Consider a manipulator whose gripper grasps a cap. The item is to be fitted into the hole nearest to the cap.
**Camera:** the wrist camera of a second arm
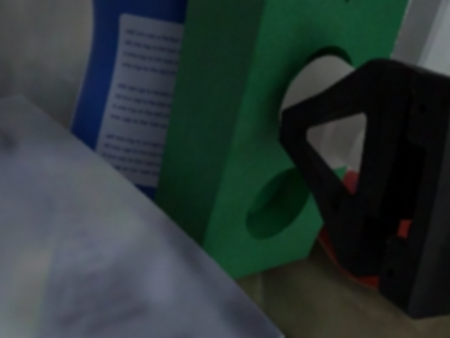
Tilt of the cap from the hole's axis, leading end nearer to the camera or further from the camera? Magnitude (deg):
further, 1°

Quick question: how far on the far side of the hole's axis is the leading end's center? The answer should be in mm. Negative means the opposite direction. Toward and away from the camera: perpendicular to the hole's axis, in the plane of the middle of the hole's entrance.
-7.7

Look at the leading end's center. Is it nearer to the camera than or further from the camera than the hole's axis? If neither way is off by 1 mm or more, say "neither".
nearer

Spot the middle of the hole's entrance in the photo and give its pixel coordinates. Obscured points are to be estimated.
(319, 92)

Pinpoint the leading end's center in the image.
(316, 102)

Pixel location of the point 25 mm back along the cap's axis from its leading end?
(356, 134)

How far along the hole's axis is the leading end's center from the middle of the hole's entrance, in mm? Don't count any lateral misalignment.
6.7 mm

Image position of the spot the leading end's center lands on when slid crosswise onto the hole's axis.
(329, 99)

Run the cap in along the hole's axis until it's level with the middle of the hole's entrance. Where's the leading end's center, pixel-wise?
(305, 95)
